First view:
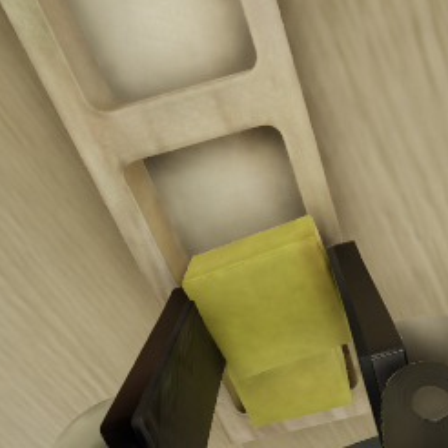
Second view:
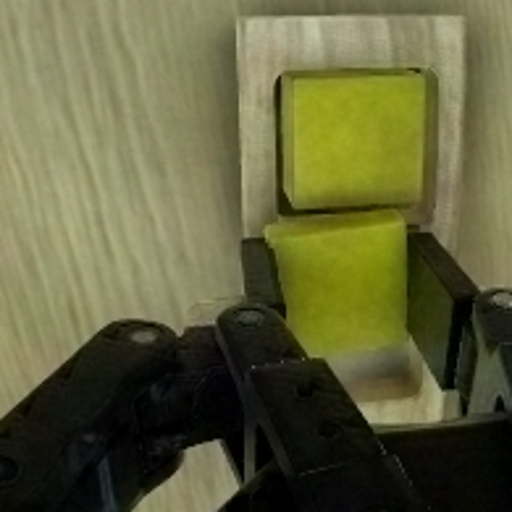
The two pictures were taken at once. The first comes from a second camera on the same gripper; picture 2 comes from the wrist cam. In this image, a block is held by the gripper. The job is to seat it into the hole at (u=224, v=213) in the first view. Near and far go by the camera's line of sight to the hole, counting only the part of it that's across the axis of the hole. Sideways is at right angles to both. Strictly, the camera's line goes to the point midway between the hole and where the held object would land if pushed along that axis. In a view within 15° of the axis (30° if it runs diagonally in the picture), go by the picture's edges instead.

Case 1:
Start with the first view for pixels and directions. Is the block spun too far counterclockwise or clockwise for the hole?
Counterclockwise
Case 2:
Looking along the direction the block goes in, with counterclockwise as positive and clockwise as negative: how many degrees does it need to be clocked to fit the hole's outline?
-5°
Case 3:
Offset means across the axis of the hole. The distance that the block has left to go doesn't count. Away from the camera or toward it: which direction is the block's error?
Away from the camera.
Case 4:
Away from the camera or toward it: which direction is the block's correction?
Toward the camera.
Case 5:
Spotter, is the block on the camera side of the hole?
No
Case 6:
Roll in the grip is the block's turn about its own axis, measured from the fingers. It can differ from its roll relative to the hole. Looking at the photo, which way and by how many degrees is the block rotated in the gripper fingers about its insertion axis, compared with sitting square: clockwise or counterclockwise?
counterclockwise, 5°
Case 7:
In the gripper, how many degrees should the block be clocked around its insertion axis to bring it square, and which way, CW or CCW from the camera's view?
5° CW
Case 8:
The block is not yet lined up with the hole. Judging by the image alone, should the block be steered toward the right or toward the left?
Toward the left
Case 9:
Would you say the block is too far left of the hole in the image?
No
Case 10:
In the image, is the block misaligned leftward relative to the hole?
No
